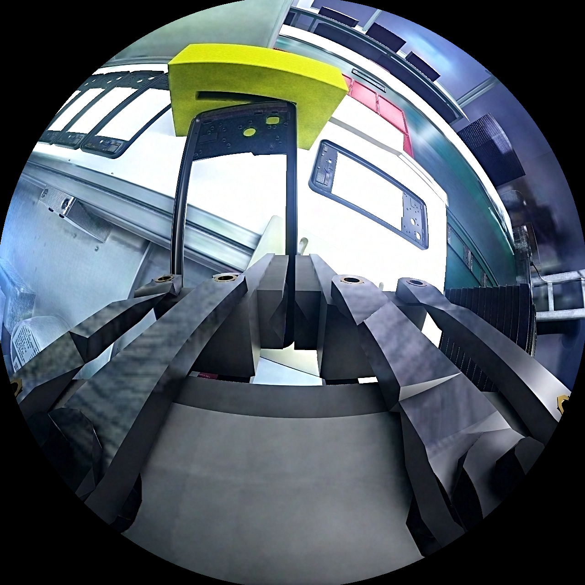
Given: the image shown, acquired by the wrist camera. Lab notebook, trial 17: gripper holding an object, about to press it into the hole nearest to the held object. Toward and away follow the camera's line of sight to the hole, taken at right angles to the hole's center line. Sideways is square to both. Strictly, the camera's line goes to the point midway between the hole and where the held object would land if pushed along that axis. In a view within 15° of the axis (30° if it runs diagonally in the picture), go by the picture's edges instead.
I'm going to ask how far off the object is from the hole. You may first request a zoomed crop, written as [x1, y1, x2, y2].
[70, 30, 360, 320]
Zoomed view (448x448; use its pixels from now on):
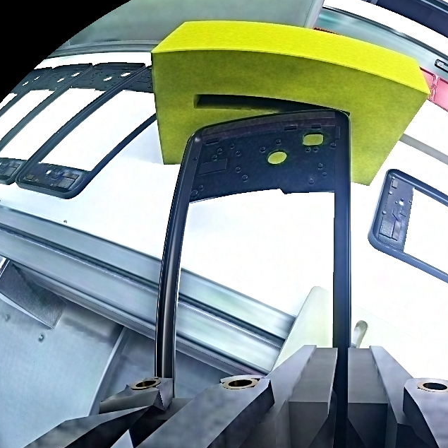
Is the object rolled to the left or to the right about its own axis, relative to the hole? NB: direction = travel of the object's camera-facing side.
Left
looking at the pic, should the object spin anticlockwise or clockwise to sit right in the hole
clockwise
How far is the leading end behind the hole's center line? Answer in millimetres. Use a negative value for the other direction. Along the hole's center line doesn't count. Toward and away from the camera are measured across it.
-1.8
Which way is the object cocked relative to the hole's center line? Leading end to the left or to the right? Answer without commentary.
Left
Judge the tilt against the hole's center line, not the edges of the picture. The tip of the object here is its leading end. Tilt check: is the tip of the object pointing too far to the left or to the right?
left
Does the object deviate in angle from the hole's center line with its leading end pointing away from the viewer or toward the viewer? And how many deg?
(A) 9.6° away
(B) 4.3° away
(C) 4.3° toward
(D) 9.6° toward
D
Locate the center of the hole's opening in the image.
[271, 105]
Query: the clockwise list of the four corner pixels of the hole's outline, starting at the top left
[193, 94], [350, 112], [344, 125], [193, 108]
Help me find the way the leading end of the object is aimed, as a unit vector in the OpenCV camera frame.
[0.00, -1.00, -0.08]
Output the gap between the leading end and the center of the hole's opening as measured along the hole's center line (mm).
16.7 mm
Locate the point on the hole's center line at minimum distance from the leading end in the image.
[266, 120]
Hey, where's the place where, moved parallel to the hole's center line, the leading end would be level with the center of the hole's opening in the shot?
[271, 102]
